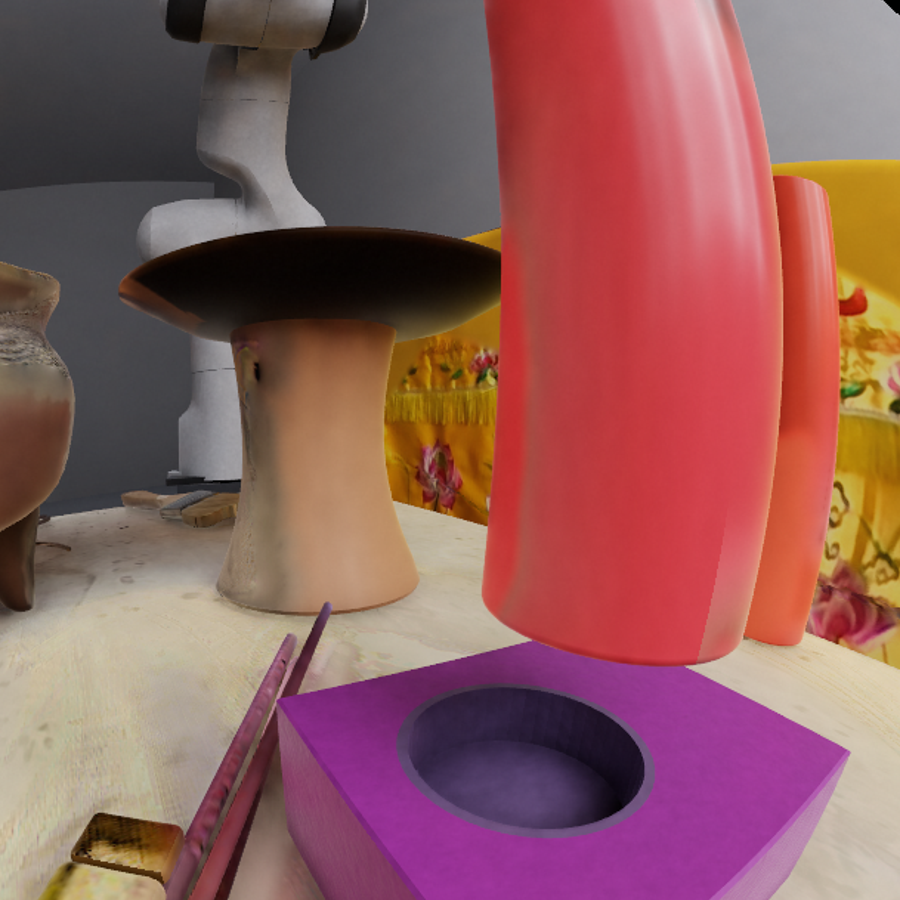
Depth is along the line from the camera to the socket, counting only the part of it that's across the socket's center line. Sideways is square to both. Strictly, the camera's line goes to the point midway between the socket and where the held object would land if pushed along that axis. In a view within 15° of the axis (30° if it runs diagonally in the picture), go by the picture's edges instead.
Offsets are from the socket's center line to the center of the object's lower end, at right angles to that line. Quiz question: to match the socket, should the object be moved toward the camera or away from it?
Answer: Away from it
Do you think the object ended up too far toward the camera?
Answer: Yes
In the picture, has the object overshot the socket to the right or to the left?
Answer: It has overshot to the right.
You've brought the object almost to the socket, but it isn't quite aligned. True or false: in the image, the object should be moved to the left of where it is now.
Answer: True
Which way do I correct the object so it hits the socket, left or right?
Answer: left
